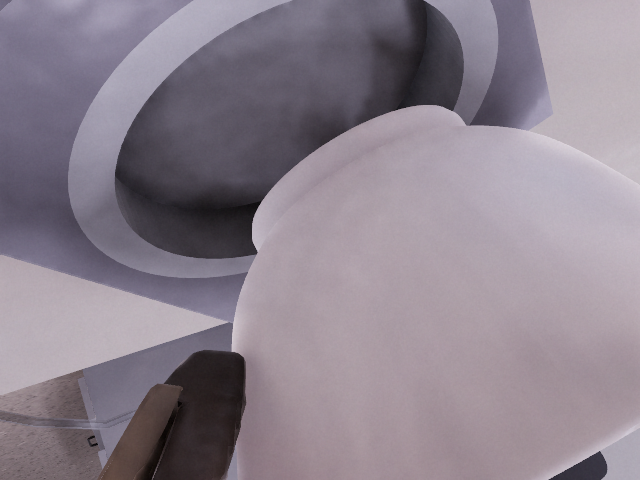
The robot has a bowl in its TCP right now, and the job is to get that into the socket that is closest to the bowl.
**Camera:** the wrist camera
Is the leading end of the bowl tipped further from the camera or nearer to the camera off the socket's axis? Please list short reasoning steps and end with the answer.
If it were straight, the bowl would be seen about 61° from end-on
It's seen about 69° from end-on
Its back end leans 69 - 61 = 8° further from the camera, so its leading end points nearer to the camera
Final answer: Nearer

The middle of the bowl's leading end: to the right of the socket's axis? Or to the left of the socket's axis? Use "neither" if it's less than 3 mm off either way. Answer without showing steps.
Right

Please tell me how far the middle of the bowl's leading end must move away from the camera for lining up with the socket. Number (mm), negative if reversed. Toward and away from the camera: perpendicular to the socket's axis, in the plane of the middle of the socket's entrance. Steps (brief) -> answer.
Leading end at [355, 182], socket at [301, 149]
Gap along the axis ≈ 6.2 mm
Pushed straight in, it lands at [344, 163]
Its miss has a component of 33.7 px further from the camera
Scale that way ≈ 2.3 px/mm
Offset = 33.7 / 2.3 = 14.7 mm
Final answer: -14.7

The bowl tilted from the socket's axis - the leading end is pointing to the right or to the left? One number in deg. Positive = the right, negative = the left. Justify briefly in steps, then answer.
Leading end at [355, 182]
50 mm back along its center line: [466, 366]
If it were straight, that would be at [462, 364]
The difference has a component of 3.5 px to the right
At about 4.73 px/mm, that's 3.5 / 4.73 = 0.7 mm
Its back end leans asin(0.7 / 50) = 1° that way, so its leading end points to the left
Final answer: -1
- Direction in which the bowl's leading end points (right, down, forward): [-0.47, -0.83, 0.31]
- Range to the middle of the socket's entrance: 14.6 cm
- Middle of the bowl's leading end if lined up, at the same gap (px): [312, 170]
